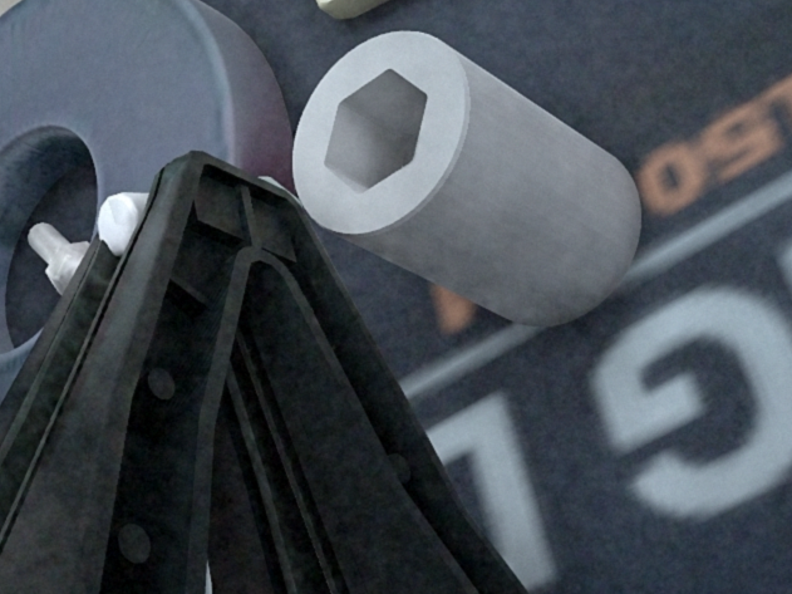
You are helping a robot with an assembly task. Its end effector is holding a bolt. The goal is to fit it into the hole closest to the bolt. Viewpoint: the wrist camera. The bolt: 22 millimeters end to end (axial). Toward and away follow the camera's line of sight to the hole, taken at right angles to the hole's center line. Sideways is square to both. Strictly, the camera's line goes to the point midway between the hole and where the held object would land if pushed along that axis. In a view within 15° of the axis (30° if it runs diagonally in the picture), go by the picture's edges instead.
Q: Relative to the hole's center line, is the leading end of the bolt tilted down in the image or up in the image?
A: up
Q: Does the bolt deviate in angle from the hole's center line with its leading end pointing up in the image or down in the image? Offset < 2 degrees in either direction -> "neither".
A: up
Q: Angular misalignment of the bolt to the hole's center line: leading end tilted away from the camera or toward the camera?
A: away
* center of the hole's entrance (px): x=374, y=130
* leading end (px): x=275, y=224
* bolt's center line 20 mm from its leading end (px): x=127, y=225
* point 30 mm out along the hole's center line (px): x=182, y=20
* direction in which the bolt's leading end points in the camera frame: [0.73, 0.01, 0.68]
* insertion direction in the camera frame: [0.69, 0.33, 0.64]
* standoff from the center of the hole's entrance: 10.7 mm
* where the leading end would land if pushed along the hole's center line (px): x=341, y=256
